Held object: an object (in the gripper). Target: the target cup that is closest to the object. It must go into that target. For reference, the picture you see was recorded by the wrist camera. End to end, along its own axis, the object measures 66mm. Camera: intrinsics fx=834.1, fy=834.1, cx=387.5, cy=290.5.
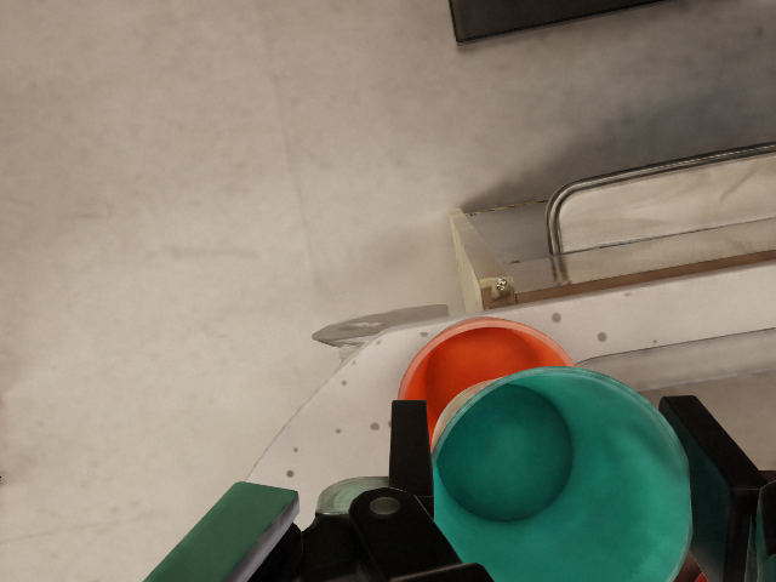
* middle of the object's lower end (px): [502, 451]
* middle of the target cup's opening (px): [491, 413]
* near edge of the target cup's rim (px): [470, 329]
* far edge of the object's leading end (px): [522, 521]
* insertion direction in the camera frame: [0.05, -0.15, 0.99]
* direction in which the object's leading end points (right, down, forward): [-0.02, 0.05, 1.00]
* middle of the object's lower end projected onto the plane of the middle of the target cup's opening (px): [490, 405]
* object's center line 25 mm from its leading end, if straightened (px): [512, 488]
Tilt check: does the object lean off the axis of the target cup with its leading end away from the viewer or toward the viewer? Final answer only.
away
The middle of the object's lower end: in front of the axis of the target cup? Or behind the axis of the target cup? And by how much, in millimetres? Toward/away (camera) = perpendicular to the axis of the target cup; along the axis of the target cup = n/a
2.7 mm in front
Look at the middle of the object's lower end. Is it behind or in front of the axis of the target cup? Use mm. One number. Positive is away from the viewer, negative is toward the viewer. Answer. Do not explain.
-2.7
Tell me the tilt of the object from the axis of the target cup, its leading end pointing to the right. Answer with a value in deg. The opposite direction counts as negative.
-7
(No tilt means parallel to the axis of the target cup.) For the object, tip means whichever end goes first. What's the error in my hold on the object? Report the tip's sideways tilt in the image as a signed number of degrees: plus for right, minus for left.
-7°
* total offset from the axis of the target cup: 2.8 mm
